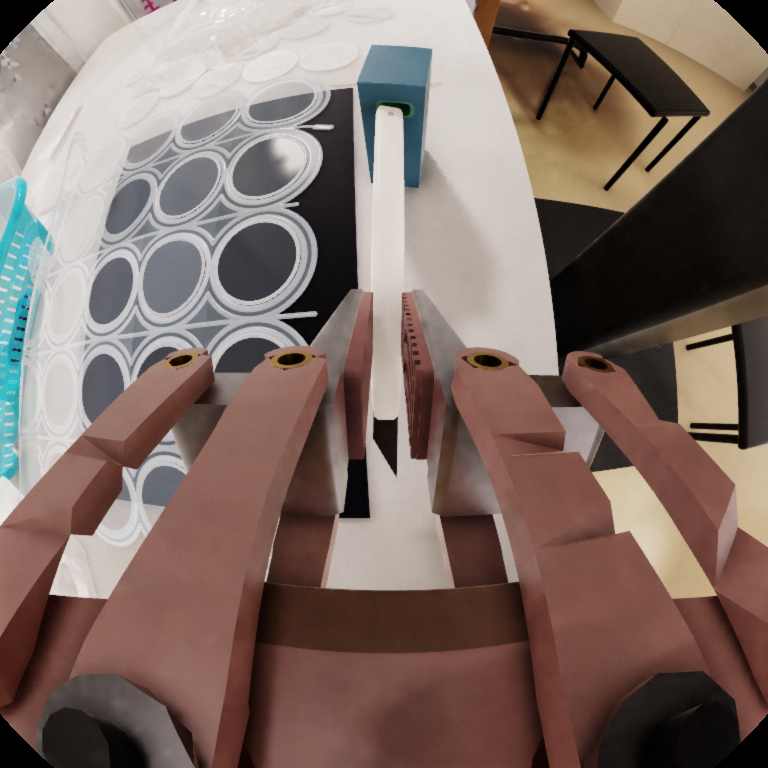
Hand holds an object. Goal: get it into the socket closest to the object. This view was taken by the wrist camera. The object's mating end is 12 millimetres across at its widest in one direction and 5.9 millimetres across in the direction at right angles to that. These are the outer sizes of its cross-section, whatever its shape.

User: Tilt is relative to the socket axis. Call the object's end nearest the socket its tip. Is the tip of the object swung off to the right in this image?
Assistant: No.
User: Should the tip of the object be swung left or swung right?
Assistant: It should be swung right.
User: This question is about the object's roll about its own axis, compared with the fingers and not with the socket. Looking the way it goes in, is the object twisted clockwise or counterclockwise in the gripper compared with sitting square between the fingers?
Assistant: It's twisted clockwise in the gripper.
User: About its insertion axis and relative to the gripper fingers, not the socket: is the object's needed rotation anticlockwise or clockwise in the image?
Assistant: anticlockwise
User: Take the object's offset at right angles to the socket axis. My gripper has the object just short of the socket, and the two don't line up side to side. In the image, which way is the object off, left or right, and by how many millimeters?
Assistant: Left, 2.5 mm
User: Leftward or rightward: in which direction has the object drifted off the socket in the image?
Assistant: Leftward
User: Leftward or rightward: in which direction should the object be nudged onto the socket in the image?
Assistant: Rightward
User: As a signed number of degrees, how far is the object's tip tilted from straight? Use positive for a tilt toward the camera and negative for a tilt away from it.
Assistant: -3°
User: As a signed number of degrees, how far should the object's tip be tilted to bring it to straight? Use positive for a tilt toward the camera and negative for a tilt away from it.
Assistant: +3°
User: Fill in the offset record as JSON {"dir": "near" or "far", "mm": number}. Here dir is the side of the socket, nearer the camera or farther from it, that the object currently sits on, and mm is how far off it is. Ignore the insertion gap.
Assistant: {"dir": "near", "mm": 2.3}
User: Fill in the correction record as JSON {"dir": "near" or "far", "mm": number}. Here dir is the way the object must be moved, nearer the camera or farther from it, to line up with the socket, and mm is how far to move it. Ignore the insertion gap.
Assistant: {"dir": "far", "mm": 2.3}
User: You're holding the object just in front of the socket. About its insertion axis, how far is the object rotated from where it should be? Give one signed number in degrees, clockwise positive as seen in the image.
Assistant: +15°
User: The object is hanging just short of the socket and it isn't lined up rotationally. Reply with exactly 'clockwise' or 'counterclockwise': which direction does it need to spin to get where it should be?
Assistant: counterclockwise
